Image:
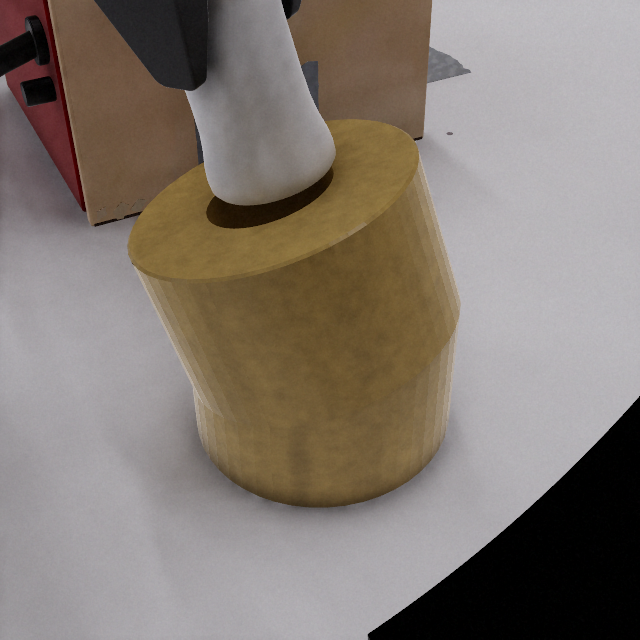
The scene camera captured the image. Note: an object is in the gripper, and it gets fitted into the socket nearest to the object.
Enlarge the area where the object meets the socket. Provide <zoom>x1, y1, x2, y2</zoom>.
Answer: <zoom>130, 10, 460, 340</zoom>
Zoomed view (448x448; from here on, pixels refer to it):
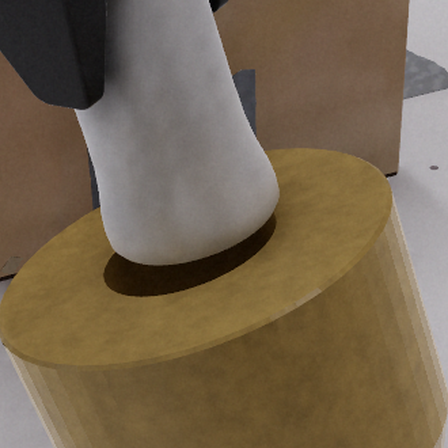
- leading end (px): (196, 220)
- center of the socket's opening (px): (189, 246)
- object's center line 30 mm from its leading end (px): (141, 57)
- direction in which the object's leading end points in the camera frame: [0.26, 0.78, 0.57]
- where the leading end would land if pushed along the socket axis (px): (200, 232)
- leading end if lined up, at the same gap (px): (184, 234)

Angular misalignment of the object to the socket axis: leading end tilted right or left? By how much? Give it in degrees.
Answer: left, 1.9 degrees

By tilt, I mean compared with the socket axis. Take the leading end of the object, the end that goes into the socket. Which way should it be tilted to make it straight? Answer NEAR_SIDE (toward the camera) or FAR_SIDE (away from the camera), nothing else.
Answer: NEAR_SIDE

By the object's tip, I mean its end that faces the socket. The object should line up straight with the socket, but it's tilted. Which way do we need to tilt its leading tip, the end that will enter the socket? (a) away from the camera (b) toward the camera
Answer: b

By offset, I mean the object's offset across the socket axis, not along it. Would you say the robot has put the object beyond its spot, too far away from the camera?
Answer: Yes

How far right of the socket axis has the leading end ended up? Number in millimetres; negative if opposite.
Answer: +3

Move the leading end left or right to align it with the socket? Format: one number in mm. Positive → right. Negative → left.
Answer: -3
